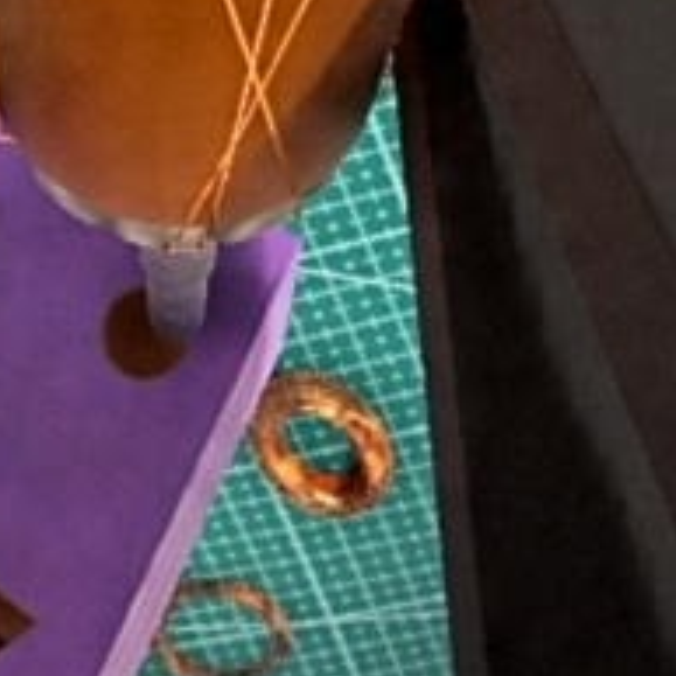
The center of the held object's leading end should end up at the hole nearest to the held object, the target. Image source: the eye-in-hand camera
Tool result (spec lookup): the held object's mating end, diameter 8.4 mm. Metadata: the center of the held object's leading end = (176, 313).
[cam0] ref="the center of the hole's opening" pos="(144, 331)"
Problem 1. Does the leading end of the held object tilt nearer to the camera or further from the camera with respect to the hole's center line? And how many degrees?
further, 1 deg
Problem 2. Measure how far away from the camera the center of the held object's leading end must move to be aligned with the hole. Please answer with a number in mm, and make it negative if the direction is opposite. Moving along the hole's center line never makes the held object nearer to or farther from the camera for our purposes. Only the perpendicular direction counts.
-2
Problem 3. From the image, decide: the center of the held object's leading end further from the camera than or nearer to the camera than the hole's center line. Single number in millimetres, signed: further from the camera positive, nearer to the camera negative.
+2
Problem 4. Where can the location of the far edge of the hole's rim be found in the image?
(145, 288)
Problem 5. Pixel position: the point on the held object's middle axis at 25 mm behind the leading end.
(178, 218)
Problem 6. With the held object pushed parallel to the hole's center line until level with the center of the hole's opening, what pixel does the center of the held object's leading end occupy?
(176, 315)
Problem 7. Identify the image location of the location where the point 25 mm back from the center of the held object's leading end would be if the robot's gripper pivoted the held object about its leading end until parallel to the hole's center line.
(180, 213)
